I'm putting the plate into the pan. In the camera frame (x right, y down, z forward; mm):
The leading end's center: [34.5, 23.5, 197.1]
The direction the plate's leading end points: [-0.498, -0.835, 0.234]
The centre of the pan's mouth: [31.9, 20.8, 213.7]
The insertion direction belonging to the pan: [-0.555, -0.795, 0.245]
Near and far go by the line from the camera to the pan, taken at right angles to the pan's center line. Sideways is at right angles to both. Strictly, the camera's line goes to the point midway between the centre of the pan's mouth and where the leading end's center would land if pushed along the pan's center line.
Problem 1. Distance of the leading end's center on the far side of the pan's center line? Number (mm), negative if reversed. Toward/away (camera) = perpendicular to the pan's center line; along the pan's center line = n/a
-15
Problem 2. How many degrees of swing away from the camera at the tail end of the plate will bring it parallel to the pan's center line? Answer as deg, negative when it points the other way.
0
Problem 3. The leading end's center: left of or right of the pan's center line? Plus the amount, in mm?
2 mm right
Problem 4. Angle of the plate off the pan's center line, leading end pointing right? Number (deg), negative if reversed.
4
